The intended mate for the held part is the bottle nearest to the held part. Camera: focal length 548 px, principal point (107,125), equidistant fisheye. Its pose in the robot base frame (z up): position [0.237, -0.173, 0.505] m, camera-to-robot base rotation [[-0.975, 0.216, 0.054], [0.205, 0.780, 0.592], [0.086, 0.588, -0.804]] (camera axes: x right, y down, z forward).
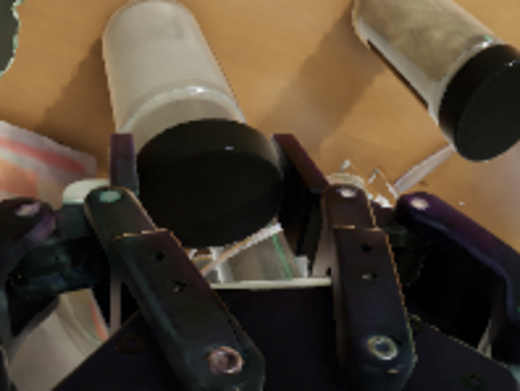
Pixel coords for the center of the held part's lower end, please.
(205,174)
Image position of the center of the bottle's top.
(185,145)
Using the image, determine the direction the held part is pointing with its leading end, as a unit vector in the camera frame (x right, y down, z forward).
[0.03, -0.67, 0.75]
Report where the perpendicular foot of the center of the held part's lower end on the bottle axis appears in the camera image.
(195,177)
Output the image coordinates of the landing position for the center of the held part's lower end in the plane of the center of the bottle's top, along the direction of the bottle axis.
(194,142)
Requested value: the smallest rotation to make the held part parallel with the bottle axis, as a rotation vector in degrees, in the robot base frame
[4, -7, 0]
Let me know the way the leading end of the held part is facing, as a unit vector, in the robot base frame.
[-0.13, -0.07, -0.99]
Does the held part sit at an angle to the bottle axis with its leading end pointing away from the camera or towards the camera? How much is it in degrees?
3° towards
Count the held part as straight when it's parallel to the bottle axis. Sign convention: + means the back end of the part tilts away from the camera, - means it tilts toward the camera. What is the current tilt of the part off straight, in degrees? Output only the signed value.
+3
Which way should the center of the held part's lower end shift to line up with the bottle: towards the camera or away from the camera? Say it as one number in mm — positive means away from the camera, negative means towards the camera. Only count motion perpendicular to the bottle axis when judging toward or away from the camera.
0.1
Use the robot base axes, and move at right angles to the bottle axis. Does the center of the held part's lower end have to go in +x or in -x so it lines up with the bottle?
+x
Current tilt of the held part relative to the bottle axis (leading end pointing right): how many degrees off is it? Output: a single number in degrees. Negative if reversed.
8
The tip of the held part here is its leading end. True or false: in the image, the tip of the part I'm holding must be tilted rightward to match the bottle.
False
